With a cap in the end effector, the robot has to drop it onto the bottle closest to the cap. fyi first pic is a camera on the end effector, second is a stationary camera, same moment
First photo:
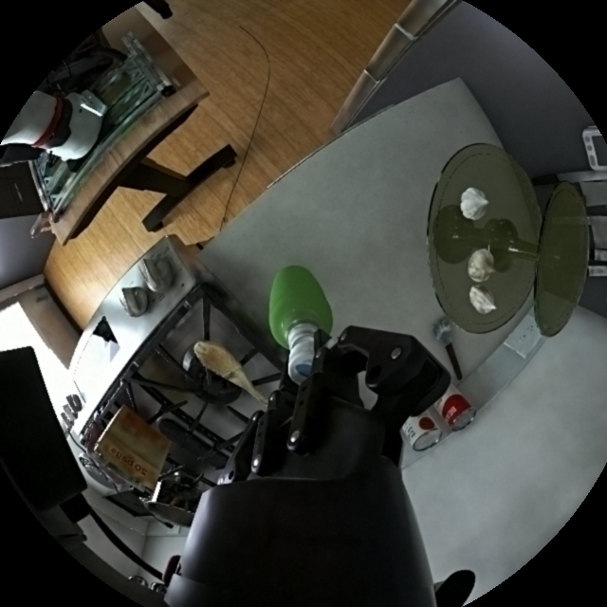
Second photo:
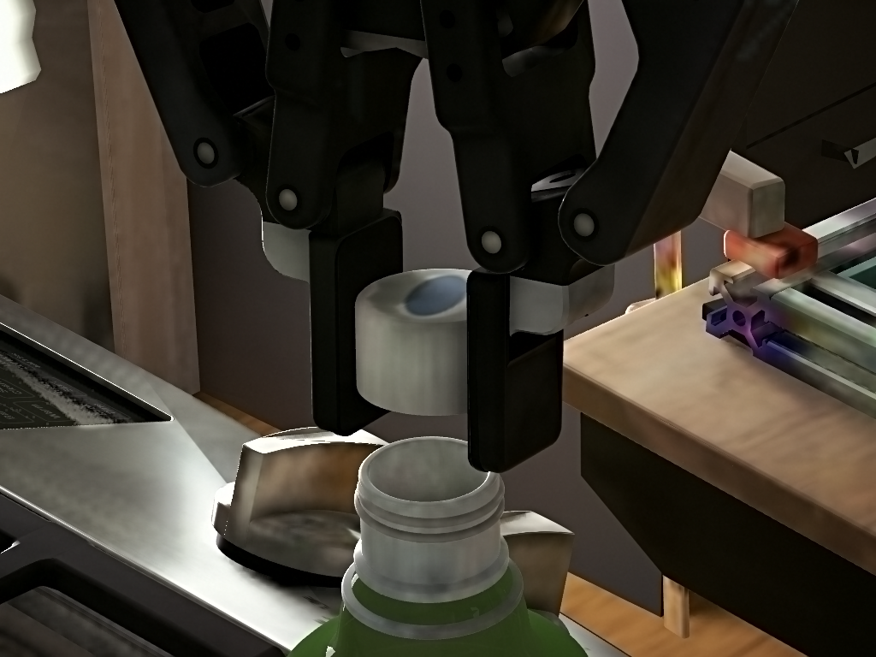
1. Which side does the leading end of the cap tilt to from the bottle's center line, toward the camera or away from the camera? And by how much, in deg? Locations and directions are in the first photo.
away, 2°
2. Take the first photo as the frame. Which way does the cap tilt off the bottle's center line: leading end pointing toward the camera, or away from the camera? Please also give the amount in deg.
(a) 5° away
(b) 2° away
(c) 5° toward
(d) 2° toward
b
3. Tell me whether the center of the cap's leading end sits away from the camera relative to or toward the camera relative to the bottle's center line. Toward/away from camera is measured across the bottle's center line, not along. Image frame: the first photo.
toward
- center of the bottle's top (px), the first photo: (306, 349)
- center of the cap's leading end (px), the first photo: (309, 358)
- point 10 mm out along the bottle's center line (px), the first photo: (308, 355)
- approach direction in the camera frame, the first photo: [-0.09, -0.32, 0.94]
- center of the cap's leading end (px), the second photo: (439, 383)
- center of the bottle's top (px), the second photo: (428, 469)
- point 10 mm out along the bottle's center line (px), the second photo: (427, 422)
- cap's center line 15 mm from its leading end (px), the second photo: (437, 305)
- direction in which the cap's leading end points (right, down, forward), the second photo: [0.03, 0.93, 0.37]
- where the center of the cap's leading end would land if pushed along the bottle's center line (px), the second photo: (441, 469)
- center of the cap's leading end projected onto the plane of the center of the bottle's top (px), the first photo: (307, 346)
